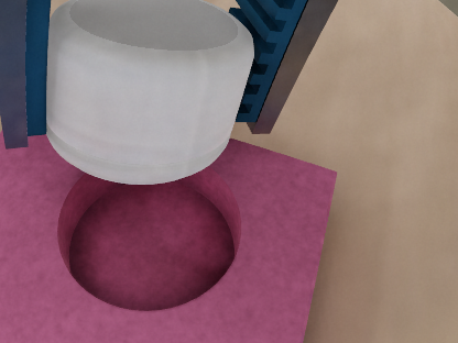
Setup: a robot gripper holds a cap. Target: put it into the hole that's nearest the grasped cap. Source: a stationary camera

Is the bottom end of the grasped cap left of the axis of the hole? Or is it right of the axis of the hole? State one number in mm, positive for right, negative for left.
-1.1

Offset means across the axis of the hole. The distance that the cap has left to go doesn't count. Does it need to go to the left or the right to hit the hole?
right

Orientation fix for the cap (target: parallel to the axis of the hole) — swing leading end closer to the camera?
No

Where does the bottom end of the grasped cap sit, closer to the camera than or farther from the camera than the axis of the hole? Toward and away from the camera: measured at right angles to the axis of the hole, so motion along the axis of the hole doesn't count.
Farther

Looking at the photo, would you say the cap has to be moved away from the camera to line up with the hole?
No

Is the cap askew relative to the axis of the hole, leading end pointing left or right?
Left

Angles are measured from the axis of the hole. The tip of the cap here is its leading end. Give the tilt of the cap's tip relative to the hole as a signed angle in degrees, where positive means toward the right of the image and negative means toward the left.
-9°
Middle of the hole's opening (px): [148, 221]
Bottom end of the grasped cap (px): [136, 130]
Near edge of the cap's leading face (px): [142, 190]
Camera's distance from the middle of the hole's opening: 8.4 cm
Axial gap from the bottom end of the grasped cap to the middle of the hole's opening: 12.5 mm
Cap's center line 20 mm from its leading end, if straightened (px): [133, 38]
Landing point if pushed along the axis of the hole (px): [138, 173]
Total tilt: 15°
